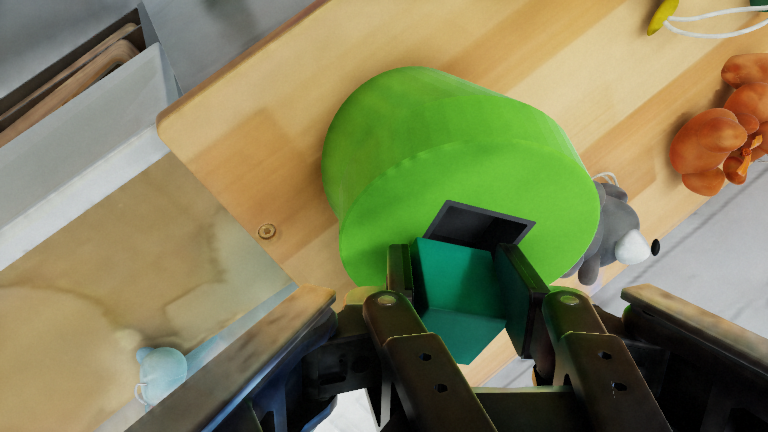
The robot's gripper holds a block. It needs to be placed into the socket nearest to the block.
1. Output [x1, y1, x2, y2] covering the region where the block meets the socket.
[270, 130, 560, 420]
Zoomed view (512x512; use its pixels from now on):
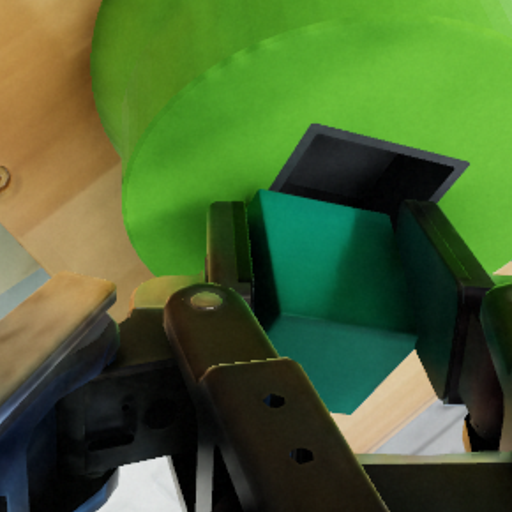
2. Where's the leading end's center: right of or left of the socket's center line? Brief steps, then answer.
Leading end at (294, 245), socket at (350, 201)
Gap along the axis ≈ 1.6 mm
Pushed straight in, it lands at (292, 239)
Its miss has a component of 63.8 px left
Scale that way ≈ 4.94 px/mm
Offset = 63.8 / 4.94 = 12.9 mm
Answer: Left
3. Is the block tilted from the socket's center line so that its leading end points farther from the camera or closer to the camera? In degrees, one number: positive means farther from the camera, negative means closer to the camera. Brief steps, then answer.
Leading end at (294, 245)
20 mm back along its center line: (310, 327)
If it were straight, that would be at (308, 328)
The difference has a component of 0.1 px closer to the camera
At about 2.88 px/mm, that's 0.1 / 2.88 = 0.0 mm
Its back end leans asin(0.0 / 20) = 0° that way
Answer: 0
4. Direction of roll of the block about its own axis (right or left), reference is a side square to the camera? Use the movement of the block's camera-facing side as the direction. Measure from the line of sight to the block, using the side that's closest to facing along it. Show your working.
Across its leading end, its midline runs from (229, 233) to (355, 256)
Square to the camera, that would run from (225, 258) to (363, 232)
So it's rolled about 32° right
Answer: Right
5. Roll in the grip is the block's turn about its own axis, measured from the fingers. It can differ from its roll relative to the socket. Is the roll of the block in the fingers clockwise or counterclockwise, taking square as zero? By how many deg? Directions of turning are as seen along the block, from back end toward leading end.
Clockwise, 18°
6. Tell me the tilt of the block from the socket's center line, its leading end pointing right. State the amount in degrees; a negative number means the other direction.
-1
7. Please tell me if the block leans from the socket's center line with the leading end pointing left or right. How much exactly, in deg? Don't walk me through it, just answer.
Left, 1°
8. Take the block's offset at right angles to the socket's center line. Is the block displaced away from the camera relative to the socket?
Yes
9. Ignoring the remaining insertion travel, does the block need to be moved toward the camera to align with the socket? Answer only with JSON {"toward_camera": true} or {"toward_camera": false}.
{"toward_camera": true}
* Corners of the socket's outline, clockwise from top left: (317, 132), (456, 167), (378, 260), (250, 234)
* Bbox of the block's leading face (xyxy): [203, 186, 389, 296]
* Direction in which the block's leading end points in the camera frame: [-0.08, -0.70, 0.70]
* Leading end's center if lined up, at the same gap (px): (351, 208)
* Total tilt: 1°
